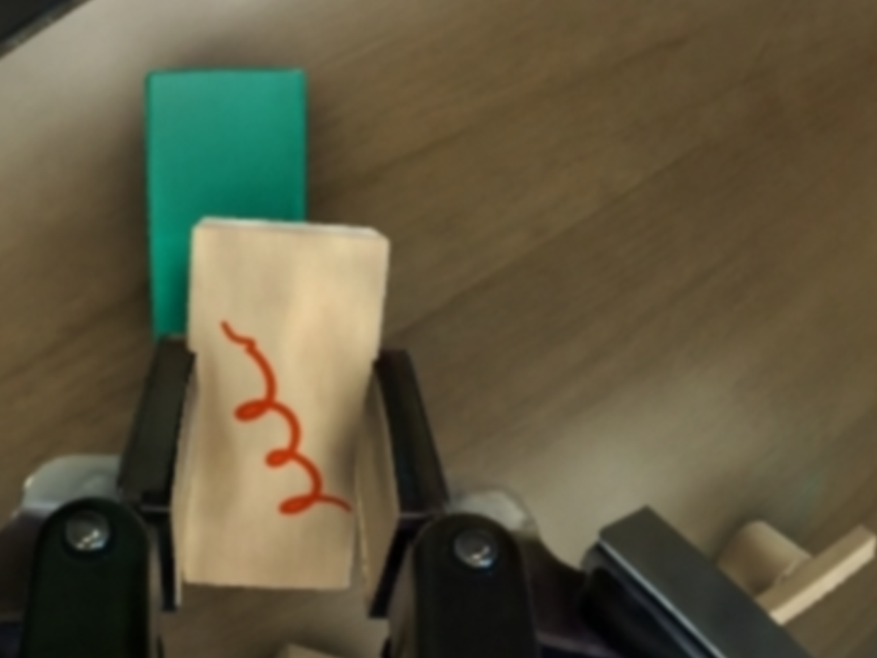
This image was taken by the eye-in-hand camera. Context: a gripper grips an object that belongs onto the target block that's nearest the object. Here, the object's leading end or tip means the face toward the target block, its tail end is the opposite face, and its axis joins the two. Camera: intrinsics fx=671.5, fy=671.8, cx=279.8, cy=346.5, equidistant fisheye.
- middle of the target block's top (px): (227, 226)
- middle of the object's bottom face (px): (275, 395)
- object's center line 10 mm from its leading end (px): (276, 417)
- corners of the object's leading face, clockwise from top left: (200, 216), (374, 228), (339, 545), (190, 538)
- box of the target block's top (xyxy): [143, 67, 307, 382]
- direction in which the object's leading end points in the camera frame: [-0.02, -0.27, 0.96]
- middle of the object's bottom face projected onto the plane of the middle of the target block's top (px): (266, 367)
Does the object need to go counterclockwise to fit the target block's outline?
Yes
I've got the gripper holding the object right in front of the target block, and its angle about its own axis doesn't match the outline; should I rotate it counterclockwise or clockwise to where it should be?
Rotate it 4° counterclockwise.
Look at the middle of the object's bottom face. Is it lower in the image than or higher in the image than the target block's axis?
lower
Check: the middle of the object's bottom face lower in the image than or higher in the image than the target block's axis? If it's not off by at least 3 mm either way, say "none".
lower
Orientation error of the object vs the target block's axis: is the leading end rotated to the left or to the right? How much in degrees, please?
5° right
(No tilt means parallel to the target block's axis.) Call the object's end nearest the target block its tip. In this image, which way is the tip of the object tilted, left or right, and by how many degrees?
Right, 5 degrees
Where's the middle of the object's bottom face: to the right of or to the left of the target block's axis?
right
